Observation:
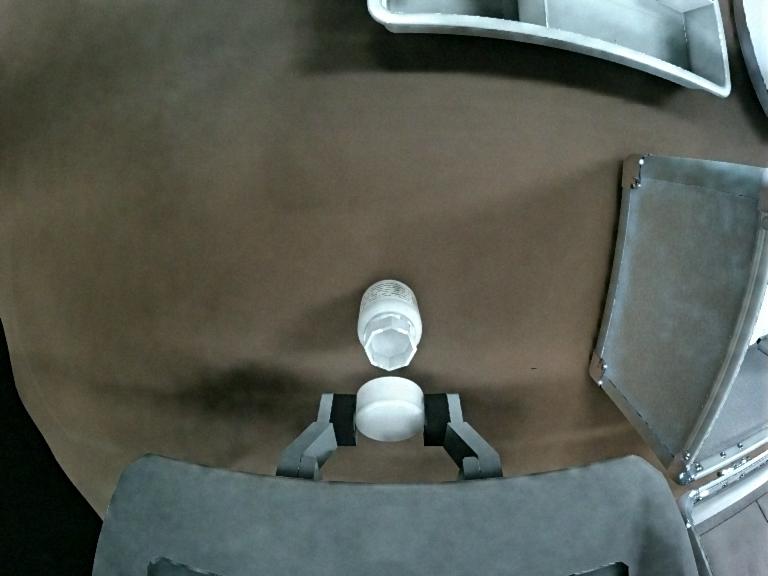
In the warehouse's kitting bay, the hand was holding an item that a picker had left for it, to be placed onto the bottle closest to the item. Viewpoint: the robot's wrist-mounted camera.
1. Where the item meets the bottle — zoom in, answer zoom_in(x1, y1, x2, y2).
zoom_in(280, 260, 460, 440)
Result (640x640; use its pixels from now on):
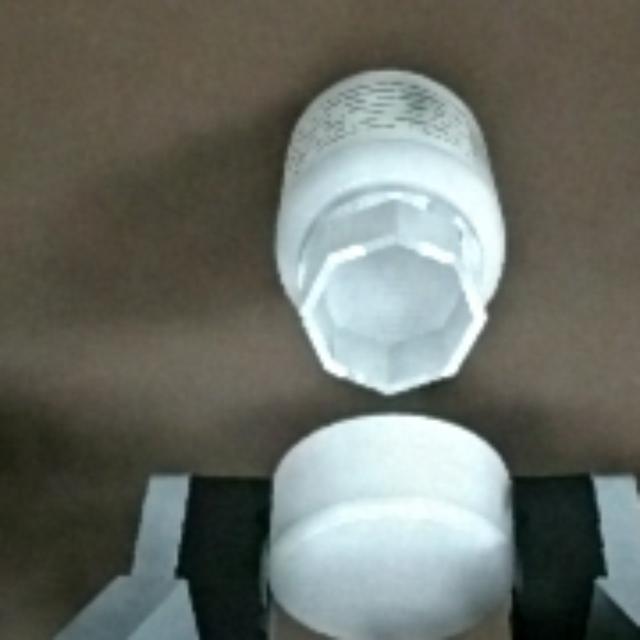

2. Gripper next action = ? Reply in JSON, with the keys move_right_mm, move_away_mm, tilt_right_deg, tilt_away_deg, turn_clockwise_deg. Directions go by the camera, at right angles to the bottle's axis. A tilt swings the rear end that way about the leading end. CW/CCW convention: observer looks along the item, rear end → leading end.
{"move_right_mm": 1.0, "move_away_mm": -15.7, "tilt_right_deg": 1, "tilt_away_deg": -13, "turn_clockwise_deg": 0}
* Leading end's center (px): [391, 492]
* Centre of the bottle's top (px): [393, 316]
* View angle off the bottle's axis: 30 degrees
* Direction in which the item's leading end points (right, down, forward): [0.00, -0.54, 0.84]
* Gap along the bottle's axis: 17.1 mm
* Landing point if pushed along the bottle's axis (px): [389, 415]
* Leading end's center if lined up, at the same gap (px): [396, 387]
